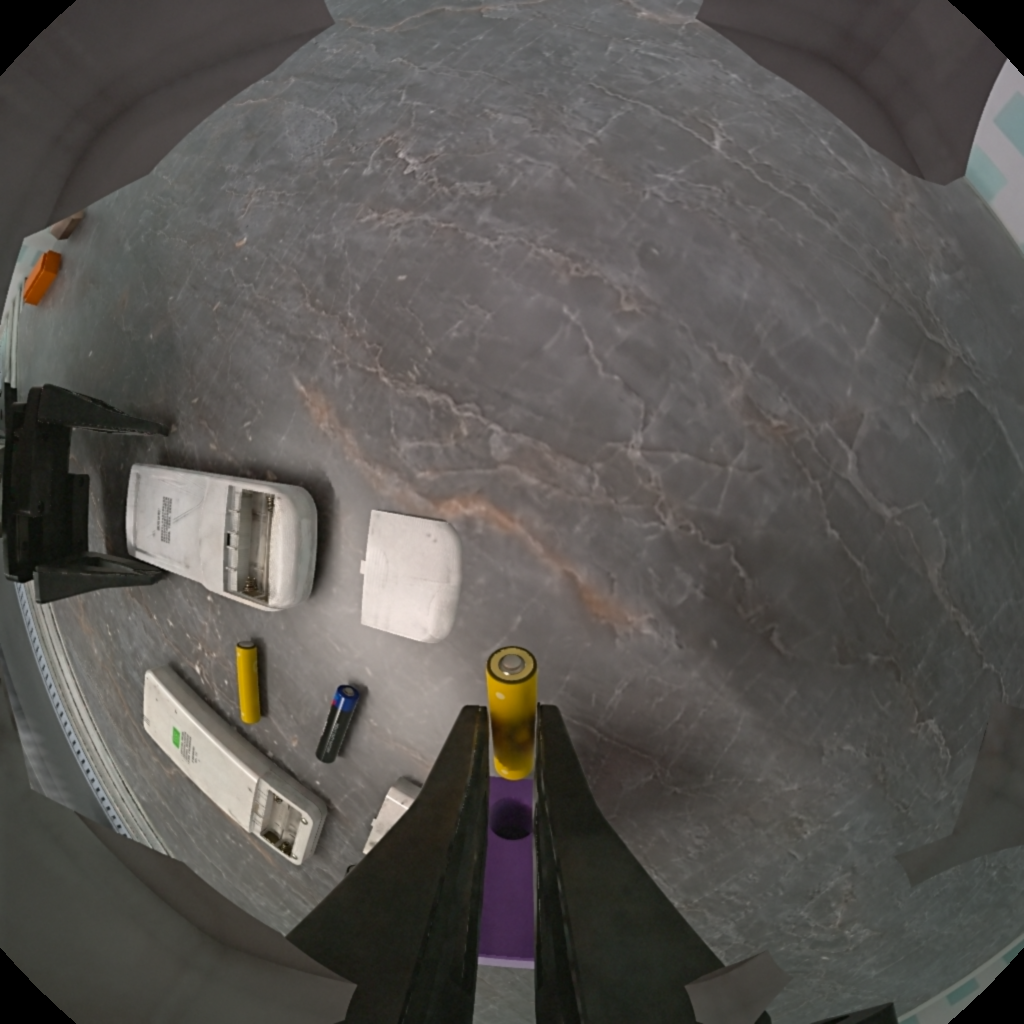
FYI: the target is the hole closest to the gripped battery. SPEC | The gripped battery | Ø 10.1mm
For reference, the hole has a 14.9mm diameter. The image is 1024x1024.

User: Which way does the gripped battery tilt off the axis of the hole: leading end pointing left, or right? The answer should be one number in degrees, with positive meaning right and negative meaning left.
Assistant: +1

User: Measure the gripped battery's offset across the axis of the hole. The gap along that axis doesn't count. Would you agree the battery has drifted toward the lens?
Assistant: No

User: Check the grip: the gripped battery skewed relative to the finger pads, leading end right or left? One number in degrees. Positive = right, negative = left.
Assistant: 0

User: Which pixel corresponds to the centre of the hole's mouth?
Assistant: [512, 817]

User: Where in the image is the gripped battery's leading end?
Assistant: [514, 765]

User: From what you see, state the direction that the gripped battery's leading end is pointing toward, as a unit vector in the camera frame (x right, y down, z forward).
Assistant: [0.01, 0.86, 0.51]

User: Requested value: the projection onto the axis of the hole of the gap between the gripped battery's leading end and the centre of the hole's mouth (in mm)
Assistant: 24.9 mm

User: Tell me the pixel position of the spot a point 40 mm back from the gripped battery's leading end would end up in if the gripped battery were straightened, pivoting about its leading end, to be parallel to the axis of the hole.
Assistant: [516, 669]

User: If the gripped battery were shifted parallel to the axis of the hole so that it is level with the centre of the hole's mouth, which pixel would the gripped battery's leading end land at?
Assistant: [513, 802]

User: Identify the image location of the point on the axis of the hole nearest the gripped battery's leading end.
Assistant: [513, 782]
